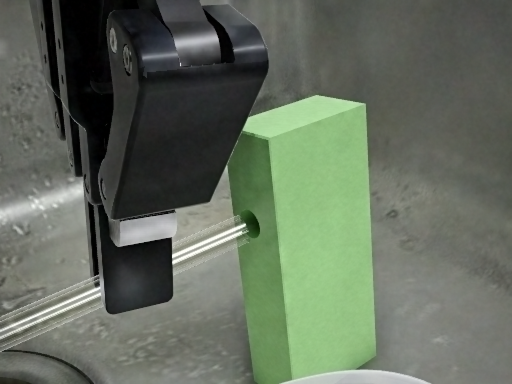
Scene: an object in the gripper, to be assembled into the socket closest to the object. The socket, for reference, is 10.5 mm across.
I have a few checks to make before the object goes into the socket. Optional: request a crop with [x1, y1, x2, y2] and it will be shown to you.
[160, 160, 280, 280]
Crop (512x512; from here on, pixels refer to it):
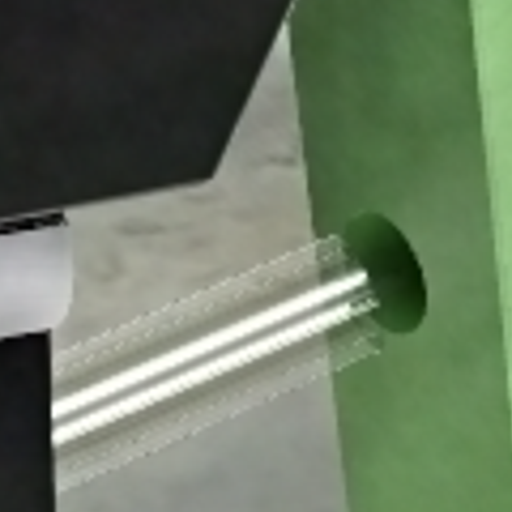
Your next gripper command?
Swing the object's tail end 17 deg to the near side, pivoting on its leading end. Shift the object 0.1 cm toward the top of the picture. Then push it straight in.
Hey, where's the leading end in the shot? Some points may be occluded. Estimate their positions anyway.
(358, 291)
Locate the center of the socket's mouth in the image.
(383, 272)
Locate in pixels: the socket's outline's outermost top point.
(357, 212)
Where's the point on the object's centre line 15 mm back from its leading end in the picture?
(187, 366)
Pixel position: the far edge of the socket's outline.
(351, 287)
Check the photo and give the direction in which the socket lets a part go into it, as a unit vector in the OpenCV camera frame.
[0.77, -0.31, 0.56]
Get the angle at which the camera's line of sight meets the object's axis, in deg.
75 deg
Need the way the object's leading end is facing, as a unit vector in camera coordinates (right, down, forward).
[0.88, -0.37, 0.29]
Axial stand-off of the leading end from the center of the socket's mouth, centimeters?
0.3 cm
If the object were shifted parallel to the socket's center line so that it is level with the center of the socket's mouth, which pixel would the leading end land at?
(386, 279)
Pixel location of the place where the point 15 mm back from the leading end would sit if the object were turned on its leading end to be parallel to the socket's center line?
(206, 359)
